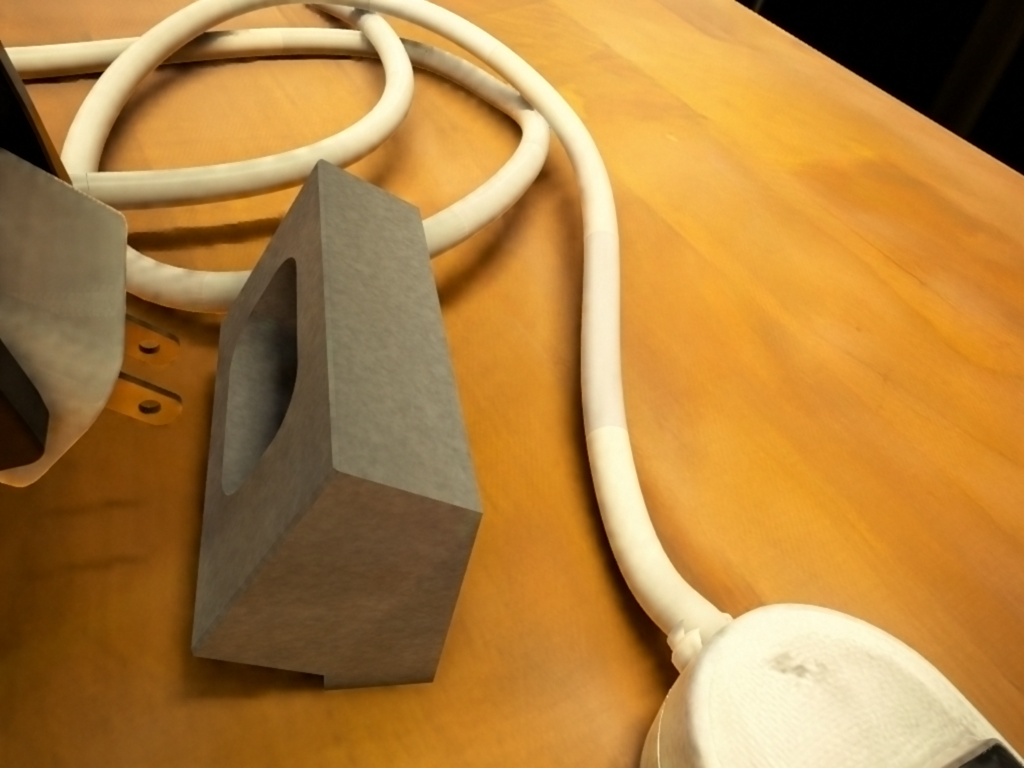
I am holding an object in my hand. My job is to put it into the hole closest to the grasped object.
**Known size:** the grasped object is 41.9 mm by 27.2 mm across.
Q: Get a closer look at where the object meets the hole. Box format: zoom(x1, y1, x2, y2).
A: zoom(0, 150, 510, 660)
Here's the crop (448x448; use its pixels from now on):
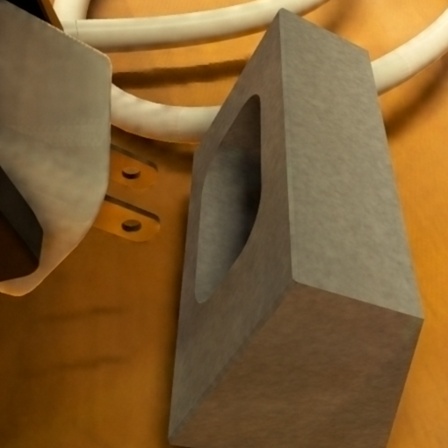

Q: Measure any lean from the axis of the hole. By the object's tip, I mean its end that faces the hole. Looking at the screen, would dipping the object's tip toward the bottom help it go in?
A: No

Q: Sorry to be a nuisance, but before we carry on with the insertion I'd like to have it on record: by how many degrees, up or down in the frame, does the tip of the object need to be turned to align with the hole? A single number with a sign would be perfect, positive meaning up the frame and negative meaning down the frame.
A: +5°

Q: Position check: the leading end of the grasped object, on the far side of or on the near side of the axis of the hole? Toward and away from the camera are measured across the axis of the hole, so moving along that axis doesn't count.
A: Near side

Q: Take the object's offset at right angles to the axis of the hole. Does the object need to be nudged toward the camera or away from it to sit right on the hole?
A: Away from it

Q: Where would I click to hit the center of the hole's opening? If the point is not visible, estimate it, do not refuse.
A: [228, 192]

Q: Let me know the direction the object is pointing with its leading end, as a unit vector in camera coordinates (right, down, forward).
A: [0.62, 0.37, 0.70]

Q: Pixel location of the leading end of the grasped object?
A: [154, 205]

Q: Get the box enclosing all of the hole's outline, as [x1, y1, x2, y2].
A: [194, 94, 261, 301]

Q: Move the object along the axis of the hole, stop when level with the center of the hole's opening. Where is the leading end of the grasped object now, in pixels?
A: [223, 226]

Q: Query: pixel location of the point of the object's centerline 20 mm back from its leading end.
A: [40, 158]

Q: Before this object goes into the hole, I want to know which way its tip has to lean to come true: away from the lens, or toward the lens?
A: Toward the lens

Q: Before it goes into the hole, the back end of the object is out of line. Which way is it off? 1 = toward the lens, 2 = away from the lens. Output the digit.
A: 1
